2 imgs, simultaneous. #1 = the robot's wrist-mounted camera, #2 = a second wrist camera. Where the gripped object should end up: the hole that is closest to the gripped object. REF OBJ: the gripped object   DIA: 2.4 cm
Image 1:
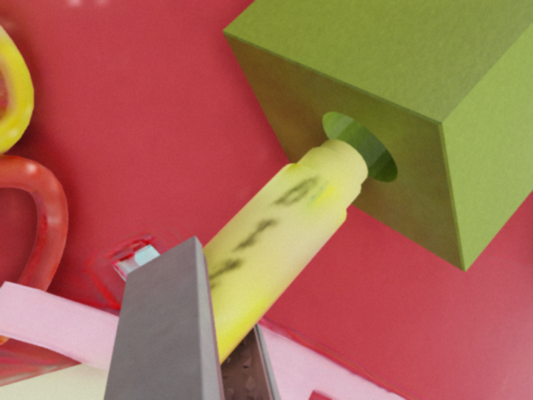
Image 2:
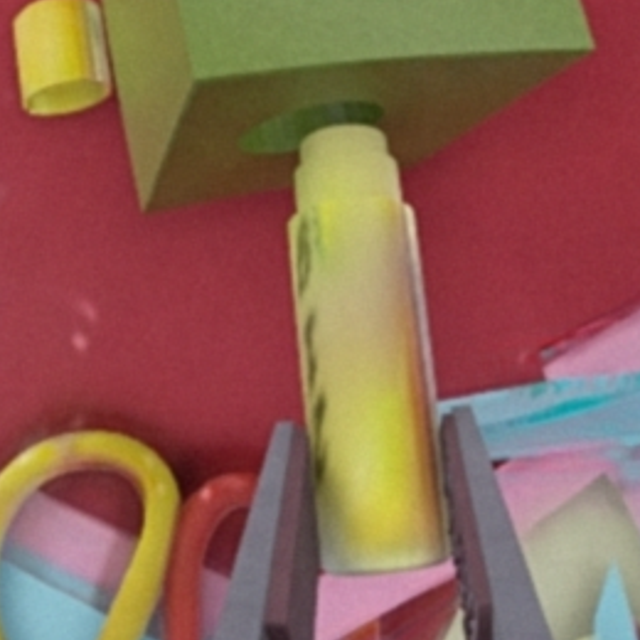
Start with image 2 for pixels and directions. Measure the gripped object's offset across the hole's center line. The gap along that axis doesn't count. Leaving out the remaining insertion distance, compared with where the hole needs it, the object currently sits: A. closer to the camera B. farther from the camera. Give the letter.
B

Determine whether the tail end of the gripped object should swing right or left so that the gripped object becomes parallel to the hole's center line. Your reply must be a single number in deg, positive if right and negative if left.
7

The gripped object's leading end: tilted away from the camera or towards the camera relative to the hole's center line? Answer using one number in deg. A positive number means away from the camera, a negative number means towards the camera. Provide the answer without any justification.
12

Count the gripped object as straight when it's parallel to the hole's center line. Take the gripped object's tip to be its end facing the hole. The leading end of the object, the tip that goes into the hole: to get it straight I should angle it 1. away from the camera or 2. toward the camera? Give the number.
2
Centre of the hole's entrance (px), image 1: [358, 148]
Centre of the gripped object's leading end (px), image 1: [344, 161]
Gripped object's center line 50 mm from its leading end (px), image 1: [239, 274]
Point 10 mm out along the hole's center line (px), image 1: [336, 171]
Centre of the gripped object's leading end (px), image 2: [342, 144]
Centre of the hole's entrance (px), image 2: [311, 128]
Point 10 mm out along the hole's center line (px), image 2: [323, 178]
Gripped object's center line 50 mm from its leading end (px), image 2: [369, 392]
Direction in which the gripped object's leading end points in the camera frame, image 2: [-0.11, -0.99, 0.13]
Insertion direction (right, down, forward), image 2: [-0.24, -0.97, -0.08]
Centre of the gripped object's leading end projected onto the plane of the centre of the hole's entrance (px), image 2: [340, 134]
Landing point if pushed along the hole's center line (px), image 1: [348, 156]

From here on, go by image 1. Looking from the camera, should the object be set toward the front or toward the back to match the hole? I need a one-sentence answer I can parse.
It should be set toward the front.

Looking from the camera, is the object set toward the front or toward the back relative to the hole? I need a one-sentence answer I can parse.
It is set toward the back.
